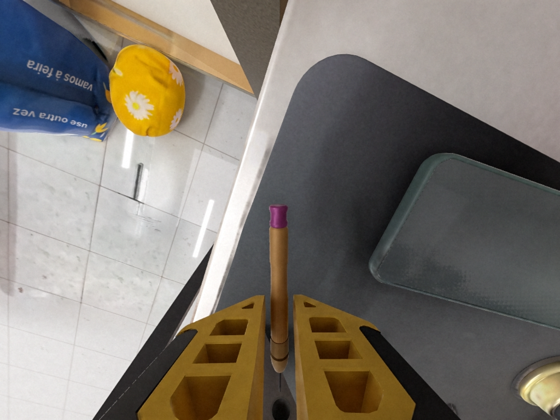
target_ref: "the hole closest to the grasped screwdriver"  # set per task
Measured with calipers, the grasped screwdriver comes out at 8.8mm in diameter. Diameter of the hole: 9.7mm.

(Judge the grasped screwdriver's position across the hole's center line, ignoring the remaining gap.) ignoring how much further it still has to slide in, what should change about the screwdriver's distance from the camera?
make it closer
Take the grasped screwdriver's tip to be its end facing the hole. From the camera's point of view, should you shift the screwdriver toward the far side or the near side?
The near side
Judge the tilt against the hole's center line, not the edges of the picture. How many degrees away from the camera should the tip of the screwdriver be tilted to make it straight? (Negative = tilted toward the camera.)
8°
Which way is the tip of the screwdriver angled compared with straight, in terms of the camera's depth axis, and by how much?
Toward the camera, 8°
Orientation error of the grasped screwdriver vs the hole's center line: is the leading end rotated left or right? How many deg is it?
0 degrees
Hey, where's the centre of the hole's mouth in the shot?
(281, 410)
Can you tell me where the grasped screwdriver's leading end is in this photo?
(279, 391)
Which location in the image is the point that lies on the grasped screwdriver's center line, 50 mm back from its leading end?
(279, 304)
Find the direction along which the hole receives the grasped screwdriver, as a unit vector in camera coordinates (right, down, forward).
[0.01, 0.95, 0.32]
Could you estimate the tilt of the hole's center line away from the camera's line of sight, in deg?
24 degrees
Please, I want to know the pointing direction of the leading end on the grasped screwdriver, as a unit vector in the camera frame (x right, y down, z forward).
[0.01, 0.98, 0.18]
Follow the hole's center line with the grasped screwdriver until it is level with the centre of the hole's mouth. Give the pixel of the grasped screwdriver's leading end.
(280, 408)
